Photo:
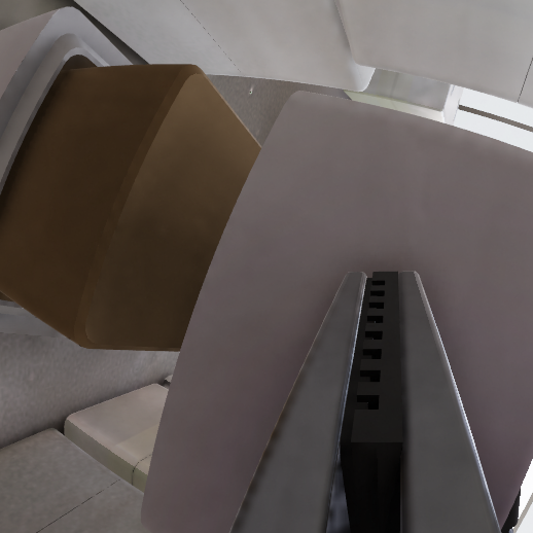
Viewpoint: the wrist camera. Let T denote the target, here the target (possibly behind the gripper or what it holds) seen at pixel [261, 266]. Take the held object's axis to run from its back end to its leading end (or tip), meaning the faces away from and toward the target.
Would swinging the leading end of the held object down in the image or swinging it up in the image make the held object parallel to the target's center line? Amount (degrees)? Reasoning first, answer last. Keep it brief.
Leading end at (320, 336)
50 mm back along its center line: (420, 373)
If it were straight, that would be at (421, 371)
The difference has a component of 2.8 px down in the image
At about 2.16 px/mm, that's 2.8 / 2.16 = 1.3 mm
Its back end leans asin(1.3 / 50) = 1° that way, so its leading end points up in the image
=> 1° down
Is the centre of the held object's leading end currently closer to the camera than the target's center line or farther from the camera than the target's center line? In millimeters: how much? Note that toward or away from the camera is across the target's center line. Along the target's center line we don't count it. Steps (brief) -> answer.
Leading end at (320, 336), target at (261, 266)
Gap along the axis ≈ 31.7 mm
Pushed straight on, it lands at (263, 315)
Its miss has a component of 17.5 px farther from the camera
Scale that way ≈ 0.86 px/mm
Offset = 17.5 / 0.86 = 20.3 mm
=> 20.3 mm farther
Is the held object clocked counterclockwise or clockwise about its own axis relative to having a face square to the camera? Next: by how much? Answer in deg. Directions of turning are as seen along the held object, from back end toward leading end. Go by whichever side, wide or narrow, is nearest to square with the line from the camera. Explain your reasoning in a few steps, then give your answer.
Across its leading end, its midline runs from (281, 449) to (364, 222)
Square to the camera, that would run from (279, 450) to (365, 224)
So it's rolled about 3° counterclockwise
=> 3° counterclockwise
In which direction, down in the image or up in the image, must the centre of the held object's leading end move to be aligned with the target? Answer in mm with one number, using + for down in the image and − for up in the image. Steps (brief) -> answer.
Leading end at (320, 336), target at (261, 266)
Gap along the axis ≈ 31.7 mm
Pushed straight on, it lands at (263, 315)
Its miss has a component of 45.7 px down in the image
Scale that way ≈ 2.12 px/mm
Offset = 45.7 / 2.12 = 21.6 mm
=> -21.6
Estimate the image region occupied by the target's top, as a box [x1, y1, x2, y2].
[75, 57, 334, 353]
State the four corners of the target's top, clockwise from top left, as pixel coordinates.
(195, 57), (334, 239), (294, 353), (75, 348)
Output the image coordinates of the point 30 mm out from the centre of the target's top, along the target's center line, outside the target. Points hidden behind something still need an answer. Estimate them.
(321, 286)
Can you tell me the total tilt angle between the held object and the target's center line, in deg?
2
